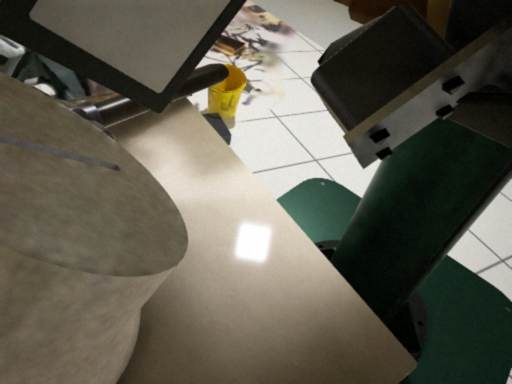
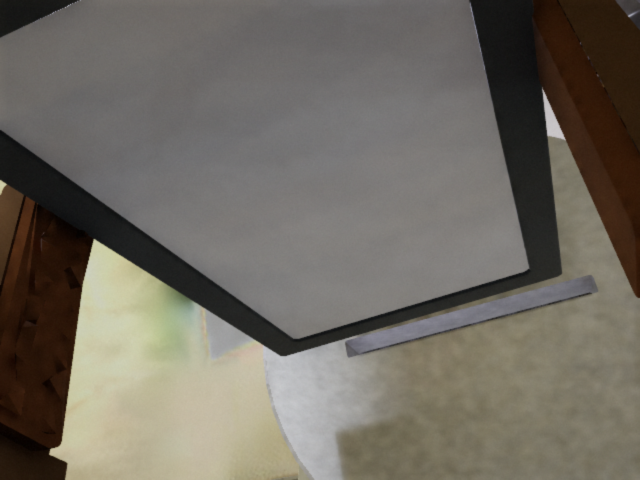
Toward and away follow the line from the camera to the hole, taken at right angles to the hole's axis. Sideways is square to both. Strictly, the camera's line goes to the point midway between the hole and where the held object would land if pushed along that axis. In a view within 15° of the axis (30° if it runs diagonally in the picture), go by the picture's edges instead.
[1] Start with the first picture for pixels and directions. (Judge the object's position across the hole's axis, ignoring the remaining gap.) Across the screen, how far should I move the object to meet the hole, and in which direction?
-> 2 mm to the right
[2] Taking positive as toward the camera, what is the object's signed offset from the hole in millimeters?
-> +11 mm
